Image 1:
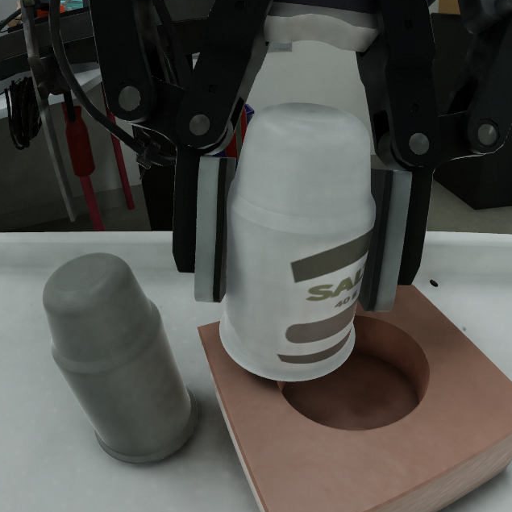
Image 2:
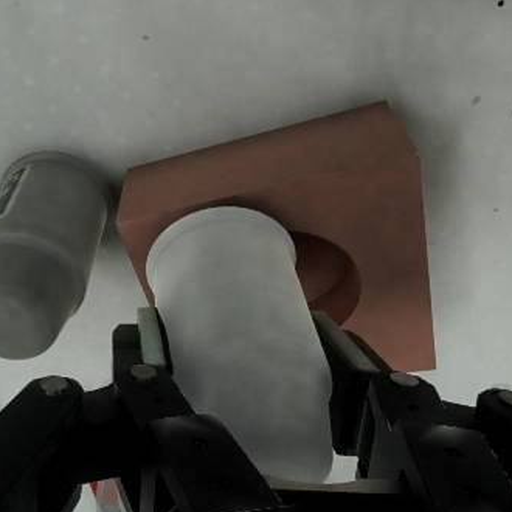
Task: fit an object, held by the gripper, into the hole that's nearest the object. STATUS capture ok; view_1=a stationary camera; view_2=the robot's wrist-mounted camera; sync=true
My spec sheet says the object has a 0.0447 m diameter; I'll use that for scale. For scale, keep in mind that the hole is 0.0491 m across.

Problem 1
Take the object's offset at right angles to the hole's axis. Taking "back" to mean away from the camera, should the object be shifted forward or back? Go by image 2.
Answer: back
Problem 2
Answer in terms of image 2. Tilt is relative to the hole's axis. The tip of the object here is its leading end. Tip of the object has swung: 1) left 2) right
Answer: 1
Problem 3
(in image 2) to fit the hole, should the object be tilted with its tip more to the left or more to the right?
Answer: right
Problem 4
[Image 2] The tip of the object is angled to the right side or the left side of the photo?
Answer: It is angled to the left side.
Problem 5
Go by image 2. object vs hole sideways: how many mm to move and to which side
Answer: 17.1 mm, right
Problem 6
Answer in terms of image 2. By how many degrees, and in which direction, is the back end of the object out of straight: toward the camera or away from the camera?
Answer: 3°, away from the camera
